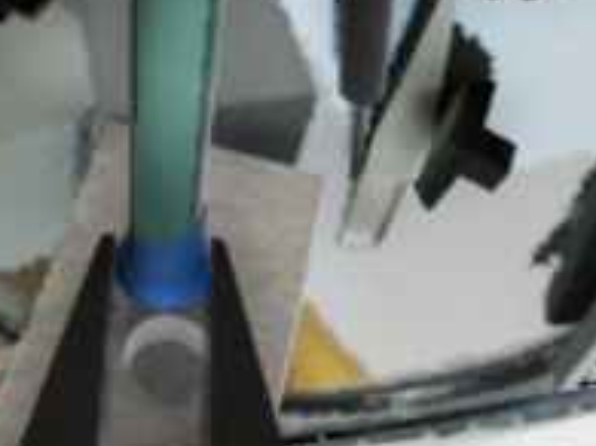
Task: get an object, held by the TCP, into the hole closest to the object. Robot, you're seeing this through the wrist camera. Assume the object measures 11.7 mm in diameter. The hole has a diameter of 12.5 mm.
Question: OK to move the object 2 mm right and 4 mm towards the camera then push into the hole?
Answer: No. Tilt the object's tail end 13.9 deg towards the camera, pivoting on its leading end. Then make that move, and guide it straight in.
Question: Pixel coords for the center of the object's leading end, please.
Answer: (163, 273)
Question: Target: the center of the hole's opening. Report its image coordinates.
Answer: (168, 356)
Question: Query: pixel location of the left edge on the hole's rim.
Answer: (123, 351)
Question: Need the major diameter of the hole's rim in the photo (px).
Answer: 89
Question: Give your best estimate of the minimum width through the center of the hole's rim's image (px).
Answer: 85
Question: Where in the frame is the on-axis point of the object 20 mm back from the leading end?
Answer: (170, 147)
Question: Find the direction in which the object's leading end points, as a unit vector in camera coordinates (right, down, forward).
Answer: [-0.03, 0.67, 0.74]
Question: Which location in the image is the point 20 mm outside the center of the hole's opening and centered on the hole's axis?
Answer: (175, 303)
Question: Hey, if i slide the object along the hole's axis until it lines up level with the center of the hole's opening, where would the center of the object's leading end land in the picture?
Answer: (159, 326)
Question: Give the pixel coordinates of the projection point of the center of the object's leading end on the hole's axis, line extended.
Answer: (174, 308)
